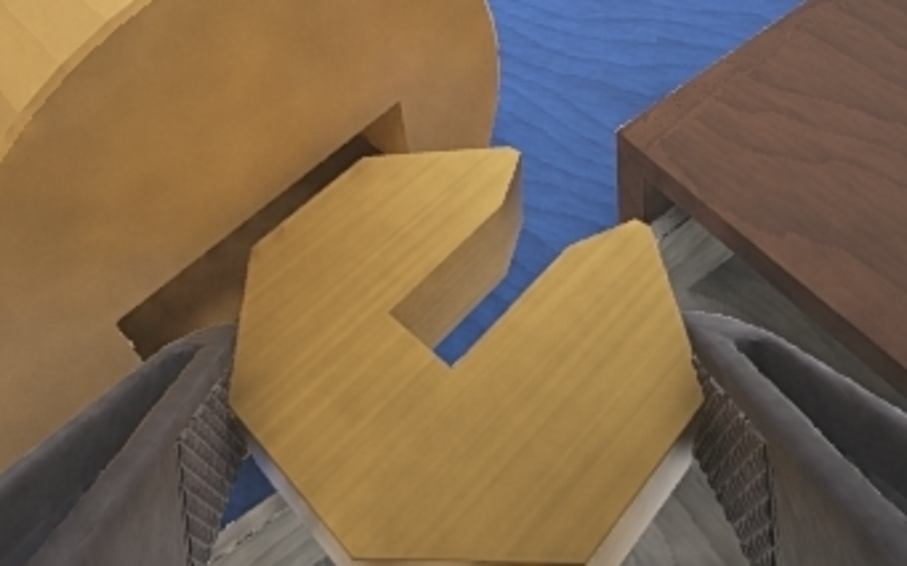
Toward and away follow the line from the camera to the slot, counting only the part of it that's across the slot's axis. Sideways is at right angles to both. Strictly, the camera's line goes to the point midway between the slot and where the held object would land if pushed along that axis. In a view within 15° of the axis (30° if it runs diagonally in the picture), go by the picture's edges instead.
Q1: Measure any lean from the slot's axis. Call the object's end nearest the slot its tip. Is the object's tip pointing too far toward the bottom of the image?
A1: Yes

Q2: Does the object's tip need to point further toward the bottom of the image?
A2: No

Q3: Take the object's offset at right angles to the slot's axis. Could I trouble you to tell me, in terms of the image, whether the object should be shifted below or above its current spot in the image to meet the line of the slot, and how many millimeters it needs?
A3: Below, 3 mm

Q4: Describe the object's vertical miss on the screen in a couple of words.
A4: Too far up

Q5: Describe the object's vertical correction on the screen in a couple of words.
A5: Move it down

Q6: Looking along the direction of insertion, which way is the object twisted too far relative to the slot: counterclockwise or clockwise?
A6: clockwise

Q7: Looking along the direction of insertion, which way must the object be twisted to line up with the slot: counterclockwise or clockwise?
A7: counterclockwise
